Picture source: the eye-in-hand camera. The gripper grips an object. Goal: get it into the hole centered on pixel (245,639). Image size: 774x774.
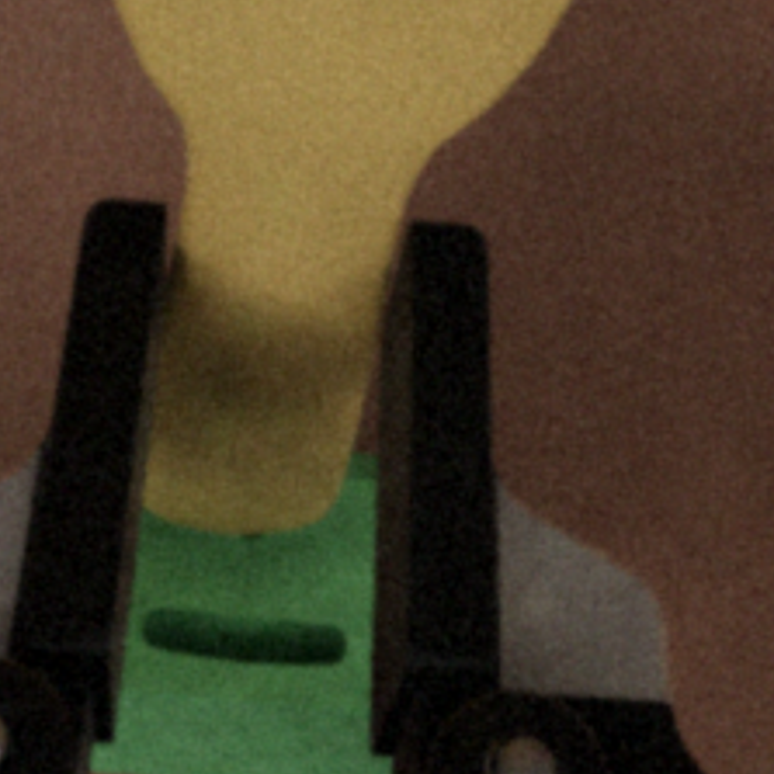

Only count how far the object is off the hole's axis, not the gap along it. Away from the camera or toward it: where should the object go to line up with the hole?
Toward it
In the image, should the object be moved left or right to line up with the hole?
Right
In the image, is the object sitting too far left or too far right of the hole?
Left
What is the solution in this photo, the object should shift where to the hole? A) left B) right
B
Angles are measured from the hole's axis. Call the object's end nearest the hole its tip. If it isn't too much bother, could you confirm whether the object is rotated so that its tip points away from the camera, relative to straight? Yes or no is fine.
Yes
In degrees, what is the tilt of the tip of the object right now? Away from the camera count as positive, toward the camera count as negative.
+11°
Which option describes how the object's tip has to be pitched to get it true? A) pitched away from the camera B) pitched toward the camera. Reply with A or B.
B
